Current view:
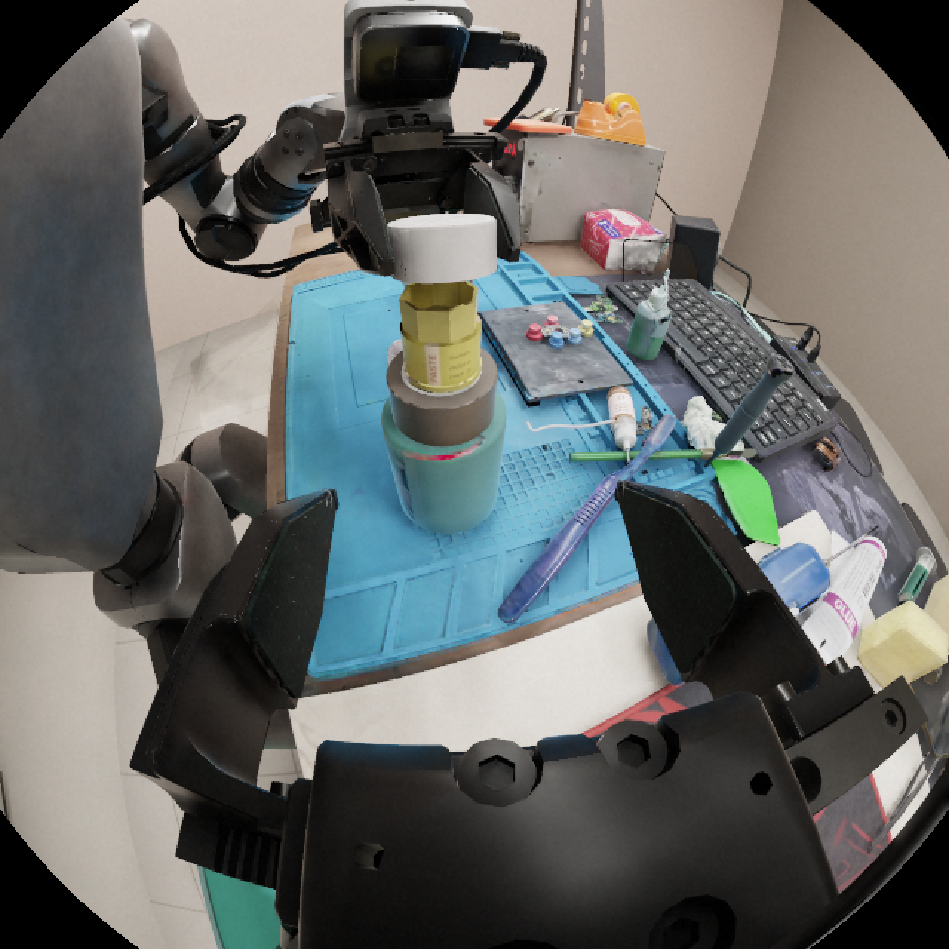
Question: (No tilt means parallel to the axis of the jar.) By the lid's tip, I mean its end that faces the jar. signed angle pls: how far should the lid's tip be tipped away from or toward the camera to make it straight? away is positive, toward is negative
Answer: +12°

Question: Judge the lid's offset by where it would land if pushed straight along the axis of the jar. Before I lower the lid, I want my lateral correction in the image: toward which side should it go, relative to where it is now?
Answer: The left.

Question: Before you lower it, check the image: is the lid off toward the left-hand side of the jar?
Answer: No

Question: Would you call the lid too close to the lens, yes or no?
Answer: Yes

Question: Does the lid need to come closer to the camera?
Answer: No.

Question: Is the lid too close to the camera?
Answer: Yes.
